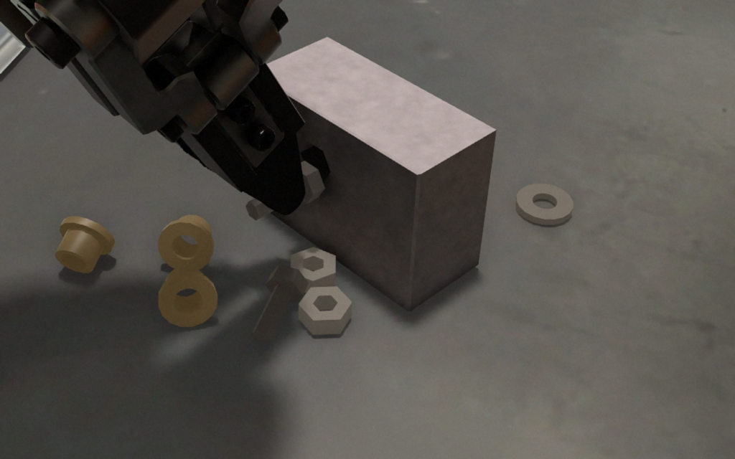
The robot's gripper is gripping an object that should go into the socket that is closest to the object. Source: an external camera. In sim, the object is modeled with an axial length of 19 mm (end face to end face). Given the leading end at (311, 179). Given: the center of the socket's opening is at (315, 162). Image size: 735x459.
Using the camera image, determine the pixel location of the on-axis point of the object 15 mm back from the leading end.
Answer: (265, 204)
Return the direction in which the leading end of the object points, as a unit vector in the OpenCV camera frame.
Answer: [0.72, -0.43, 0.55]
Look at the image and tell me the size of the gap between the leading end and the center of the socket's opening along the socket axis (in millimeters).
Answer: 1.2 mm
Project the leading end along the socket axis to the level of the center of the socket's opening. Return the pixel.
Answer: (315, 177)
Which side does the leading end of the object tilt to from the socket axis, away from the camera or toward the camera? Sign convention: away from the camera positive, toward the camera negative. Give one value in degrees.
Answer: 0
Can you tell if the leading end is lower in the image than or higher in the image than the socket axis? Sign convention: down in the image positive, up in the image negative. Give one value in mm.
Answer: 3.2
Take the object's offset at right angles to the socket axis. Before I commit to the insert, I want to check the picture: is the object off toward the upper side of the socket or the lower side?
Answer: It's off toward the lower side in the picture.
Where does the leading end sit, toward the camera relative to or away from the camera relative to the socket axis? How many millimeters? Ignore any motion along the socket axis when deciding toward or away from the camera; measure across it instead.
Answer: away, 3.3 mm
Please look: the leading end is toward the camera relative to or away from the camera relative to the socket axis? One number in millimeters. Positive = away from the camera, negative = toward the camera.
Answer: 3.3
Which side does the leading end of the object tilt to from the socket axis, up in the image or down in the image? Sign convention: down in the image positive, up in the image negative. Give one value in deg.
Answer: 0
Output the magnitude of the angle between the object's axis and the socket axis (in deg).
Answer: 0°
